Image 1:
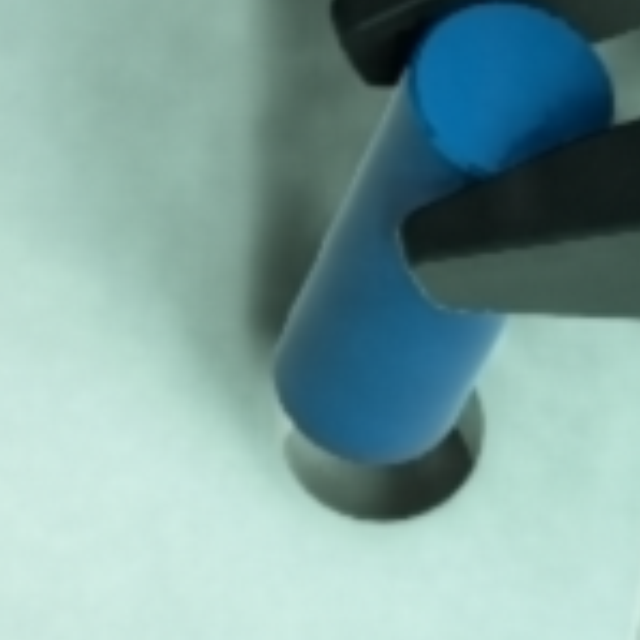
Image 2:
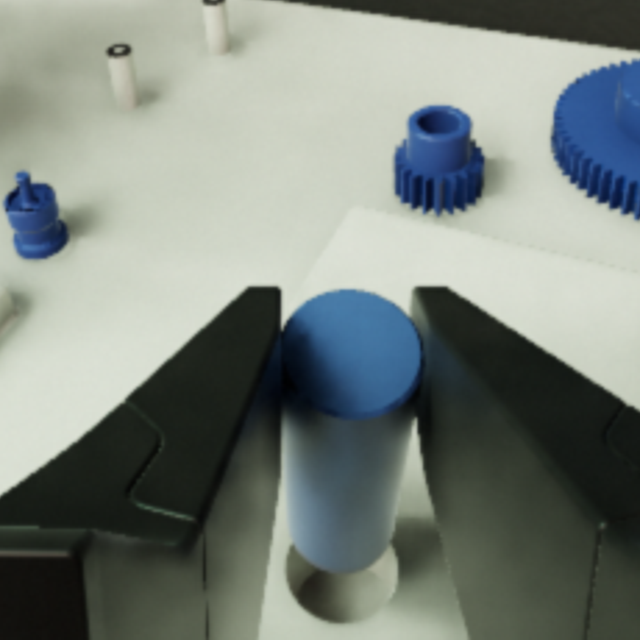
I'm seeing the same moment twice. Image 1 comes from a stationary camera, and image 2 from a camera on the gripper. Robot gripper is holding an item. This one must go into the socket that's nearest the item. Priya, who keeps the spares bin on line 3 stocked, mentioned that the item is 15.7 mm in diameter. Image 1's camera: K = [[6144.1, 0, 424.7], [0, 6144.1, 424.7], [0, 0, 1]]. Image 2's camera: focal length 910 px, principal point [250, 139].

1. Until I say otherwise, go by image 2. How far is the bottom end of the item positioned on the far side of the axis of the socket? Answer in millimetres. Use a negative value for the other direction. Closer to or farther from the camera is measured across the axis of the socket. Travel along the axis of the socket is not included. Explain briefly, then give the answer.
Image 2: bottom at [340, 518], socket at [341, 566]
Image 1: bottom at [366, 380], socket at [380, 424]
Let g be the gap along the axis, d the offset away from image 2's camera, and s the offset to the right in image 2
s ≈ 0.4 mm
In image 2 it looks 6.4 mm out along the axis: 0.5 g + 0.87 d = 6.4
In image 1 it looks 3.4 mm out along the axis: 0.35 g - 0.34 d + 0.88 s = 3.4
Solving: g = 10.2 mm, d = 1.5 mm
Answer: +1.5
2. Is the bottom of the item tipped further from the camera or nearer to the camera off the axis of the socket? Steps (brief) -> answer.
Bottom at [340, 518]
30 mm back along its center line: [346, 427]
If it were straight, that would be at [329, 383]
The difference has a component of 41.3 px nearer to the camera
At about 6.51 px/mm, that's 41.3 / 6.51 = 6.3 mm
Its top leans asin(6.3 / 30) = 12° that way, so its bottom points further from the camera
Answer: Further
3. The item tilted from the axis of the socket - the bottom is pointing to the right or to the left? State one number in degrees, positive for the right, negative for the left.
-3
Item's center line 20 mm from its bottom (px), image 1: [423, 267]
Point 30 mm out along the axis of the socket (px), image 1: [394, 292]
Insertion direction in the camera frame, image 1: [-0.04, 0.34, 0.94]
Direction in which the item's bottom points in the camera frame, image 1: [-0.23, 0.43, 0.87]
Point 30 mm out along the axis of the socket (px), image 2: [331, 443]
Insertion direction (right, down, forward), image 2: [0.10, 0.81, 0.57]
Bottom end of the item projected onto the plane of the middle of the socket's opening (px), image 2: [343, 557]
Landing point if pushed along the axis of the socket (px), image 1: [362, 424]
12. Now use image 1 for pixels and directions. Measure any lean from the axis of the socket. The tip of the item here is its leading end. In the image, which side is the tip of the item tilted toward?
Left
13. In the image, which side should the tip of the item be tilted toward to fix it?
Right
